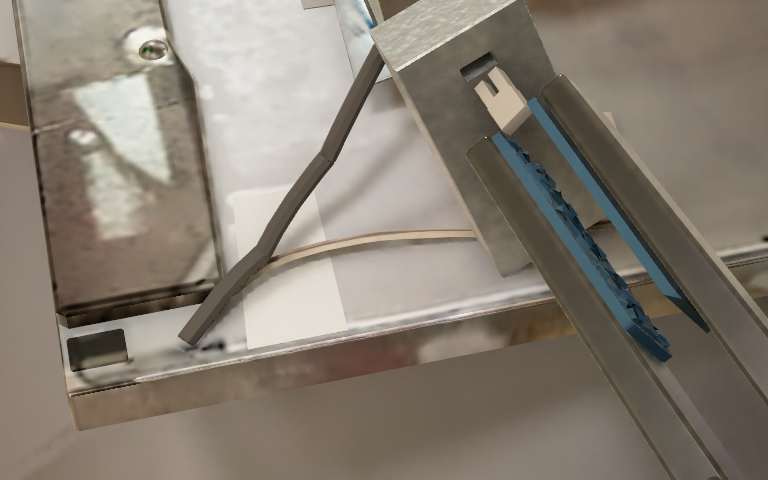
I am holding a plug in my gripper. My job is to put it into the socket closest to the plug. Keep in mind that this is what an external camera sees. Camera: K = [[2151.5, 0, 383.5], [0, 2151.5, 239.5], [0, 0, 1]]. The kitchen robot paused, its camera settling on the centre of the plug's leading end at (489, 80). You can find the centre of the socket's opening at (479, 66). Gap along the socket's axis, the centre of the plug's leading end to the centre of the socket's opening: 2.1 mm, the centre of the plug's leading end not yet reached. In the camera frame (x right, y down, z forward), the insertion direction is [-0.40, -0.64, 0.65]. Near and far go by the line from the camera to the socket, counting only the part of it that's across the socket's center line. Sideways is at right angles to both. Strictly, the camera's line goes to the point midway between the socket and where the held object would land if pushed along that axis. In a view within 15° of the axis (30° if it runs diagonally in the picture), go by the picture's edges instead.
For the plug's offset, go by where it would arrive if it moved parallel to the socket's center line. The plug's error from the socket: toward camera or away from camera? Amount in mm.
Away from camera, 2.6 mm.
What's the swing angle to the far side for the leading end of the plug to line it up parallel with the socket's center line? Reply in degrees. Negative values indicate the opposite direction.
-1
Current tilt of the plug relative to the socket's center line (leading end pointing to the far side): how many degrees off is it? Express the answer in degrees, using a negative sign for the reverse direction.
1
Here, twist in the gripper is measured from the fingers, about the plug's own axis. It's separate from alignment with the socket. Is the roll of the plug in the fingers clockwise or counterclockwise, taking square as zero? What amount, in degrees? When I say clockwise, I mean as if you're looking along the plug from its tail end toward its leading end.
8° counterclockwise
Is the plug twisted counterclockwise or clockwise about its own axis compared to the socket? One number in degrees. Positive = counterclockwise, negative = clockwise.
22
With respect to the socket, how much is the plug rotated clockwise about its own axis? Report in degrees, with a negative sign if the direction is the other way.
-22
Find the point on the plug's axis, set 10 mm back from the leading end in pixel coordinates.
(510, 111)
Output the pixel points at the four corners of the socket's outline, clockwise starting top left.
(459, 69), (492, 49), (499, 62), (465, 83)
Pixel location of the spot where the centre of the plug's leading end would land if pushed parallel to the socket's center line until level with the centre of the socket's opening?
(484, 73)
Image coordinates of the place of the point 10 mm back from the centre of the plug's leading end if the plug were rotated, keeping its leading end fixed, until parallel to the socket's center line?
(511, 111)
